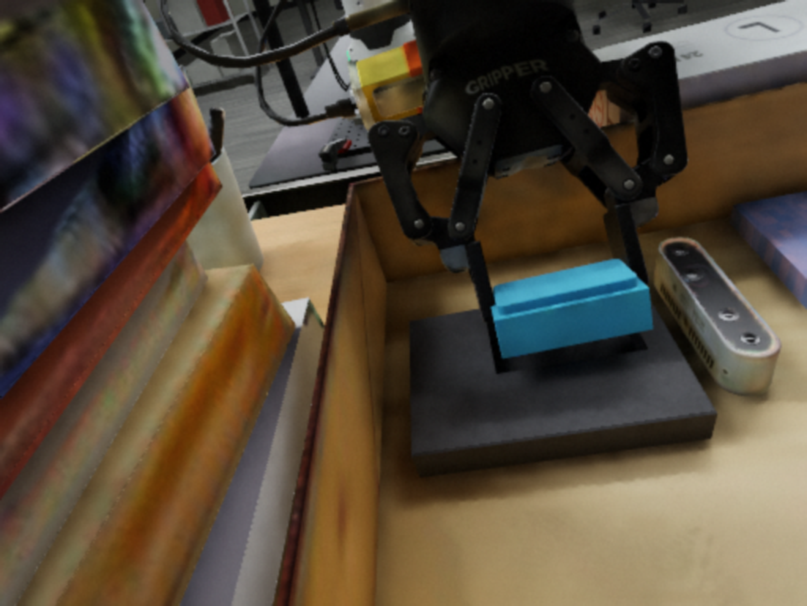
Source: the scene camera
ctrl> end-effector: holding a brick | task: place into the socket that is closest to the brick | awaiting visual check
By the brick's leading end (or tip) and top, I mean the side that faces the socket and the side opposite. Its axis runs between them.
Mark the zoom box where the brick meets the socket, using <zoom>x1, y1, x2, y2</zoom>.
<zoom>360, 140, 720, 500</zoom>
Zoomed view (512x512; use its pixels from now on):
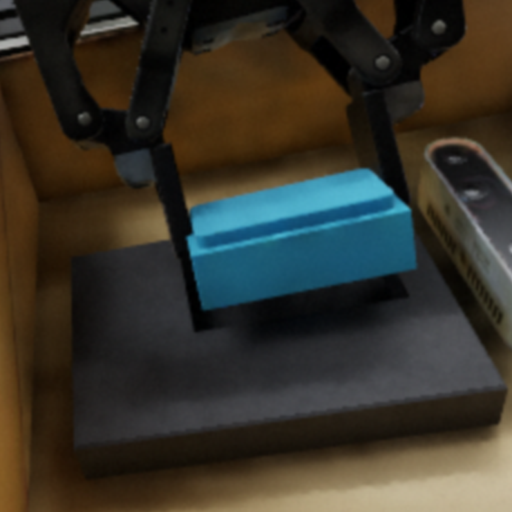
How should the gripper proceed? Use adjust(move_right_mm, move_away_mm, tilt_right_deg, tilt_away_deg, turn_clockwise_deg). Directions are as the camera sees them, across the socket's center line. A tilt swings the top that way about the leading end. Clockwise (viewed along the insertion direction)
adjust(-3.2, 8.3, 6, -18, 0)
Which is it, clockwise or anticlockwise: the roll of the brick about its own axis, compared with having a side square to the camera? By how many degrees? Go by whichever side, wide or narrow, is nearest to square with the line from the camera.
Anticlockwise, 8.5°
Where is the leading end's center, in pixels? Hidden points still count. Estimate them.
(295, 268)
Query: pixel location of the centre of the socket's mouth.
(286, 276)
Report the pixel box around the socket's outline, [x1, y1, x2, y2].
[179, 223, 410, 332]
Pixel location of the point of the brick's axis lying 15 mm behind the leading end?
(288, 226)
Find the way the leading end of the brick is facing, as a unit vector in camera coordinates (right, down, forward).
[0.26, 0.90, 0.34]
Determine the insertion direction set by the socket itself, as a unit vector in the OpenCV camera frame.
[0.24, 0.74, 0.63]
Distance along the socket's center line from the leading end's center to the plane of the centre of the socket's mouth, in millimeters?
11.7 mm
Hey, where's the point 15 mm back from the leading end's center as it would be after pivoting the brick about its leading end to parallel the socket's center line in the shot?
(294, 234)
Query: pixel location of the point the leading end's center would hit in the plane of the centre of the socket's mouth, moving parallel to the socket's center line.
(296, 293)
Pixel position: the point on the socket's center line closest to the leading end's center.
(284, 251)
